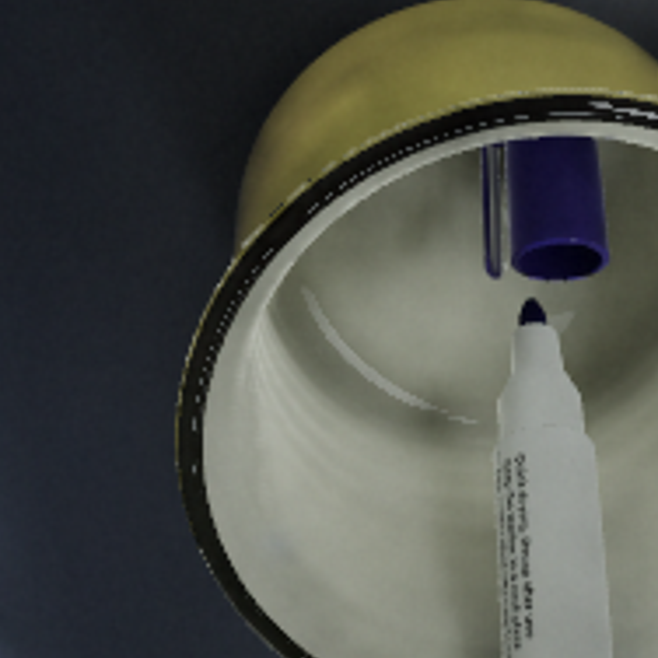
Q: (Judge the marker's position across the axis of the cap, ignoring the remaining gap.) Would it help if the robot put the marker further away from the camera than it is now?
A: No
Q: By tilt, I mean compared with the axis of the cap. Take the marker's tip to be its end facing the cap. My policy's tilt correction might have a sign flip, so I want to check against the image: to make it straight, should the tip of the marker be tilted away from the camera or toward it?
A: The tip should be tilted toward the camera.
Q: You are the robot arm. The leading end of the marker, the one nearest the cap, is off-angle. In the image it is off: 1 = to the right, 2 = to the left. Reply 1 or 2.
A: 2
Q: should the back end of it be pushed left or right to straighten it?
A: left
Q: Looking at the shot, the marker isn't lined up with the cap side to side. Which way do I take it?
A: Right
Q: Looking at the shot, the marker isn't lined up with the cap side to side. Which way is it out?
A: Left
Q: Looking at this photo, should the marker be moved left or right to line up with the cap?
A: It should be moved right.
